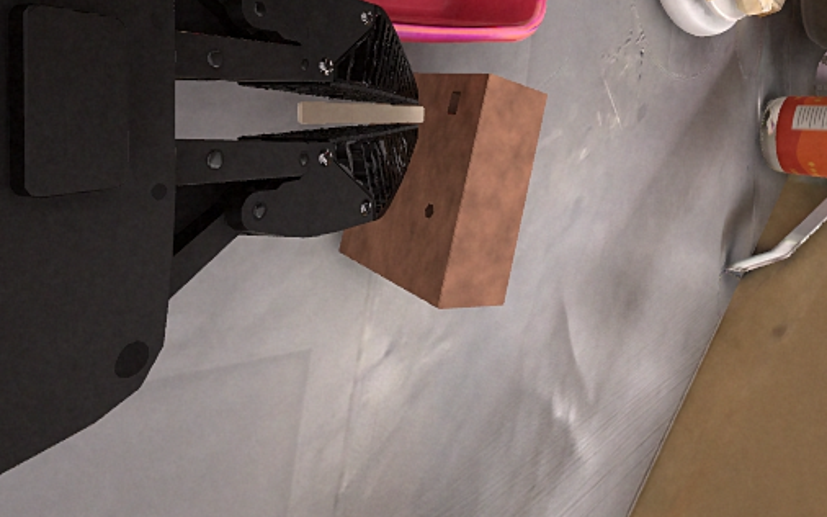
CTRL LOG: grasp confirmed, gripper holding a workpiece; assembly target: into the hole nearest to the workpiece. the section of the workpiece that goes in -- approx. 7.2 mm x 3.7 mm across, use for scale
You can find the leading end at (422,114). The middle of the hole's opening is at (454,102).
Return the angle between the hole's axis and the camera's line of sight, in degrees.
57

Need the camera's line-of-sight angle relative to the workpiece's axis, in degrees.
58

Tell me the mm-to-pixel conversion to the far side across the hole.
1.4

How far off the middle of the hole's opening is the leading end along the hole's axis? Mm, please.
11 mm

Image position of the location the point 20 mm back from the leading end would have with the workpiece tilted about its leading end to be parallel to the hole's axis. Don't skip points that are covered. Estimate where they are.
(375,102)

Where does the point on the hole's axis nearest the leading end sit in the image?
(431,96)

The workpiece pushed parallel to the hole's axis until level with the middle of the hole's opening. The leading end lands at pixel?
(444,120)

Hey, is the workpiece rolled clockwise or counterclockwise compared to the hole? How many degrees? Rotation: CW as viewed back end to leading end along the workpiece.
Hard to tell from this view: somewhere between 28° clockwise and 11° counterclockwise. A closer look or another angle would help.

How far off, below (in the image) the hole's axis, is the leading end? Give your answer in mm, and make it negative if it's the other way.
8

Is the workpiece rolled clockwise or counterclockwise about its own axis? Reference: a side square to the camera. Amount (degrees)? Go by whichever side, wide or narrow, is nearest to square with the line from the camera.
Hard to tell from this view: probably between 26° clockwise and 14° counterclockwise. A closer look or another angle would help.

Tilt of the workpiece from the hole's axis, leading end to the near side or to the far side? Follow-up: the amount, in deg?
3° to the far side

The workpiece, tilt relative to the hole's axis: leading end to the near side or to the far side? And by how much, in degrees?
3° to the far side

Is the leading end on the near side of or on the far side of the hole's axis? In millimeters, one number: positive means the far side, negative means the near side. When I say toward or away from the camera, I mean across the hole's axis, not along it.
3

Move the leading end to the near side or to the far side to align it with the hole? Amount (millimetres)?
3 mm to the near side
